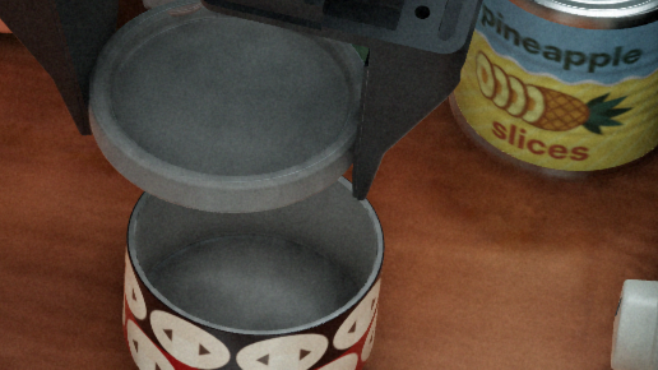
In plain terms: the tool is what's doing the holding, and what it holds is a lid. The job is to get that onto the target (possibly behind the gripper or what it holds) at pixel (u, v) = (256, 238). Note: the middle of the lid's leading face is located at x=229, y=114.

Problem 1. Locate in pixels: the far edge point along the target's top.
x=263, y=146
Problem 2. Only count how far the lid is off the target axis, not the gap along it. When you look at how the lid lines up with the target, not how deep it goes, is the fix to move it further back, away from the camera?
No
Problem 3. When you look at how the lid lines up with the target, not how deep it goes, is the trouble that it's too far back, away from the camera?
Yes
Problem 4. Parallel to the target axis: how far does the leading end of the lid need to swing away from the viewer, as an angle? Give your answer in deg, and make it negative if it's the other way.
1
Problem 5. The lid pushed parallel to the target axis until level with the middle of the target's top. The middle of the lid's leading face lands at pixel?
x=223, y=205
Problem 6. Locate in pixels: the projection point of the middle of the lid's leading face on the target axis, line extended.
x=264, y=147
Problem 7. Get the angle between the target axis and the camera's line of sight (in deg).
43°
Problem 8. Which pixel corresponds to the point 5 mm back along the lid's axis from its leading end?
x=230, y=99
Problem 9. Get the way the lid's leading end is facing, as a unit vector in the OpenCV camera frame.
[-0.11, 0.74, 0.67]
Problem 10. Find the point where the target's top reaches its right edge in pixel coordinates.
x=386, y=248
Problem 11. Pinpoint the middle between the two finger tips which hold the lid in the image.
x=224, y=145
